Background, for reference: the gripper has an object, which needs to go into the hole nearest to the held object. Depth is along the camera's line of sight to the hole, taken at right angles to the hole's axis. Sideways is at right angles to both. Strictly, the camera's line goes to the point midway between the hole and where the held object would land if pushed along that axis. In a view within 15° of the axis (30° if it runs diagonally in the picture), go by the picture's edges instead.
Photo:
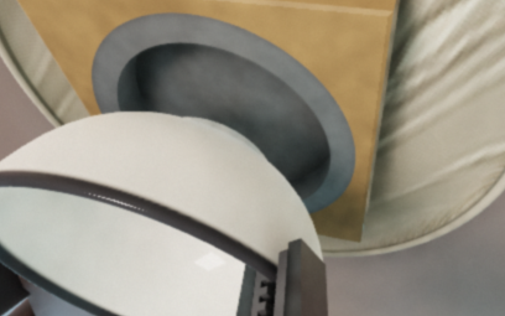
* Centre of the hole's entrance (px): (224, 142)
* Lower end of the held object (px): (214, 163)
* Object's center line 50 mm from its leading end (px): (162, 274)
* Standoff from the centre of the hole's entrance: 1.4 mm
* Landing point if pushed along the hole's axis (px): (216, 160)
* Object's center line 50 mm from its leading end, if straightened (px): (163, 275)
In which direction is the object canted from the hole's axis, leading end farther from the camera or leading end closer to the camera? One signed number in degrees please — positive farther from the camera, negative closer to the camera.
1.1
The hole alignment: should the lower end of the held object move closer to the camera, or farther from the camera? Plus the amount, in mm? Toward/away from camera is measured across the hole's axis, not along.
Closer, 13.0 mm
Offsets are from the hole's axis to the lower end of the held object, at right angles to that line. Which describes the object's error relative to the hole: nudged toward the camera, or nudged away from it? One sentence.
It's nudged away from the camera.
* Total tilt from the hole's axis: 1.1°
